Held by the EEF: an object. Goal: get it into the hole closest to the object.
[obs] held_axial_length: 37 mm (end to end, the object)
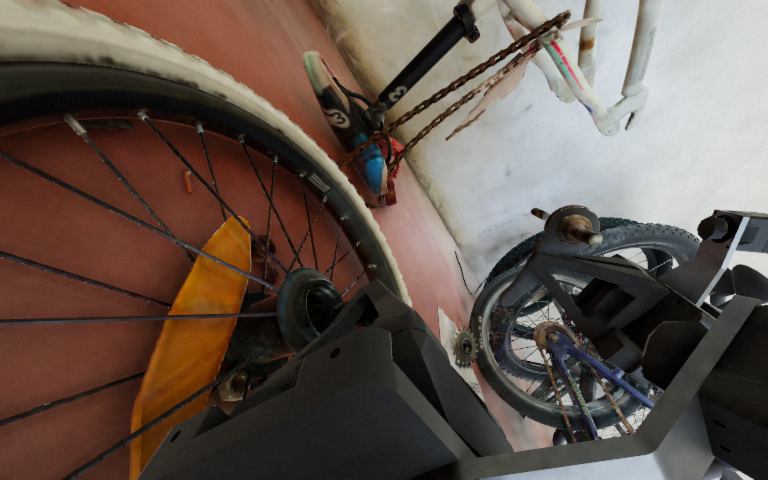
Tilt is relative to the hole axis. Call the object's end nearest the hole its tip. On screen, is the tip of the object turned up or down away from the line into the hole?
up

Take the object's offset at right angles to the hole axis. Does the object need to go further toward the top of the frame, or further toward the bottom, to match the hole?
Further toward the top

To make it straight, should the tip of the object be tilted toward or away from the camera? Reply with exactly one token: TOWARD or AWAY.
TOWARD

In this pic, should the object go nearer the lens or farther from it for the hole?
Nearer

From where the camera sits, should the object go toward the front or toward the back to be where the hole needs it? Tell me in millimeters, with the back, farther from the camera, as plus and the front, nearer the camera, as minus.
-4 mm
